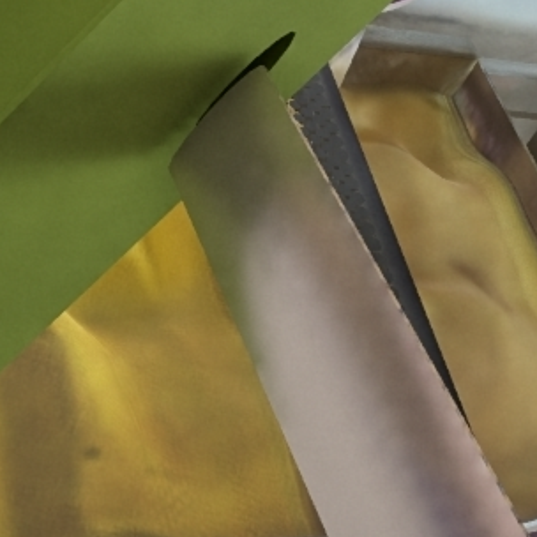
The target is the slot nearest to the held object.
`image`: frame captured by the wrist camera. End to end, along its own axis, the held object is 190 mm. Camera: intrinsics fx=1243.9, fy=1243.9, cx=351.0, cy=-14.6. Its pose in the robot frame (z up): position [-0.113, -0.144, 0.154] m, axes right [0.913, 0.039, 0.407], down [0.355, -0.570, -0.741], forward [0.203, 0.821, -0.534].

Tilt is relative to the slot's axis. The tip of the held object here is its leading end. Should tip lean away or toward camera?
toward
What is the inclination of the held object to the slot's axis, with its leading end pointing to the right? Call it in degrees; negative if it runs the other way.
+1
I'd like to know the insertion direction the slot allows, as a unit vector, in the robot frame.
[-0.54, 0.84, 0.00]
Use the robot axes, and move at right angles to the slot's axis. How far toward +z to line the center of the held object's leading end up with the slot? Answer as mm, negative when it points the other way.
+3
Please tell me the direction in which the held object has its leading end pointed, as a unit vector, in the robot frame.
[-0.43, 0.90, -0.11]
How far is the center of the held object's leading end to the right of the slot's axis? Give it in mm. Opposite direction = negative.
-5
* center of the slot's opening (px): (243, 83)
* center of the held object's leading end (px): (216, 117)
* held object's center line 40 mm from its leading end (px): (363, 414)
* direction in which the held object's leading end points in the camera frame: [-0.40, -0.58, 0.71]
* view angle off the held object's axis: 47 degrees
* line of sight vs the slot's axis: 56 degrees
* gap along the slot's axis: 2 mm
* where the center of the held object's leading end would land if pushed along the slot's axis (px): (207, 101)
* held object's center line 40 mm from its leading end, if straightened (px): (388, 435)
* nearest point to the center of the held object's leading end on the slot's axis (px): (252, 99)
